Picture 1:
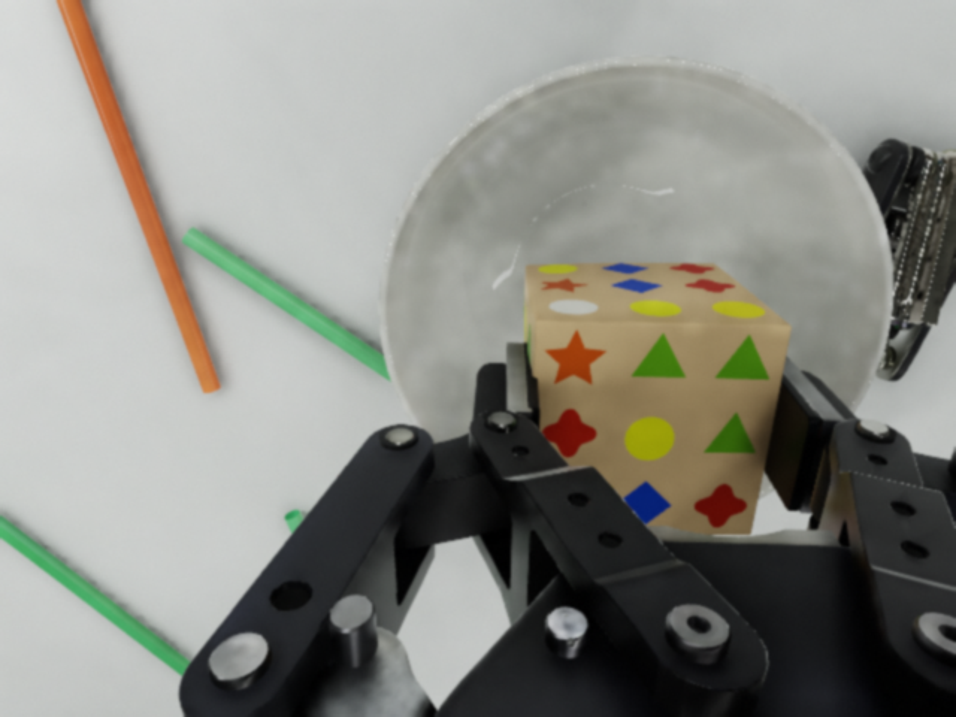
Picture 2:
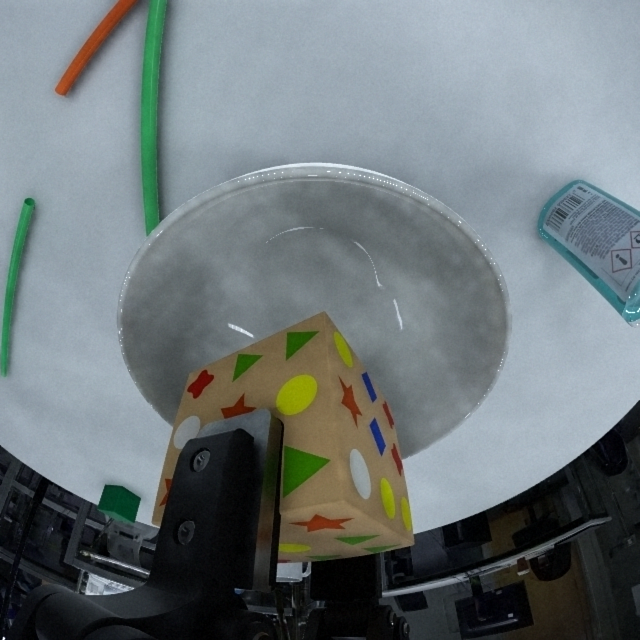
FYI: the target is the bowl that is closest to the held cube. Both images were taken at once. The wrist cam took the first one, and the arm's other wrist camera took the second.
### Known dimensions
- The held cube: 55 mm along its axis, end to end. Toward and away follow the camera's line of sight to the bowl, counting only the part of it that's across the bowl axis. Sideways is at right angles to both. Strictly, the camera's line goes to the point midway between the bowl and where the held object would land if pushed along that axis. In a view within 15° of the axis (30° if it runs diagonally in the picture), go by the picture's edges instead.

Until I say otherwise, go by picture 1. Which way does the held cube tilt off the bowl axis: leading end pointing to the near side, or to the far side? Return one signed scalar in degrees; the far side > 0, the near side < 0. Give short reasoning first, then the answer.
If it were straight, the held cube would be seen about 23° from end-on
It's seen about 23° from end-on
Its tail end leans 23 - 23 = 0°
So: 0
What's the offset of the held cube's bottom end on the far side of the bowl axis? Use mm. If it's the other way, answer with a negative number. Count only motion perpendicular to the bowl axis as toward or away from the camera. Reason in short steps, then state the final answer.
Picture 1: leading end at (613, 349), bowl at (627, 330)
Picture 2: leading end at (295, 391), bowl at (312, 385)
Let g be the gap along the axis, d the offset away from picture 1's camera, and s the offset to the right in picture 1
s ≈ -6.1 mm
In picture 1 it looks 3.5 mm out along the axis: 0.38 g + 0.92 d + 0.04 s = 3.5
In picture 2 it looks 2.2 mm out along the axis: 0.76 g + 0.52 d + 0.38 s = 2.2
Solving: g = 4.4 mm, d = 2.2 mm
So: 2.2
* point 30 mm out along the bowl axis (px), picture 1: (646, 370)
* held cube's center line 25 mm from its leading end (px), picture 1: (627, 382)
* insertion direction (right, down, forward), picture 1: [0.05, -0.39, 0.92]
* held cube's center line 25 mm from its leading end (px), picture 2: (293, 453)
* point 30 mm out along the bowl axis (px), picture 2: (311, 458)
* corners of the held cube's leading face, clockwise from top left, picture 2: (189, 370), (326, 307), (391, 406), (275, 443)
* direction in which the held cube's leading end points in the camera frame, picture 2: [-0.03, -0.61, 0.79]
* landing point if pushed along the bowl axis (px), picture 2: (295, 382)
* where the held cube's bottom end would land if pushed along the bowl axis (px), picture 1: (611, 344)
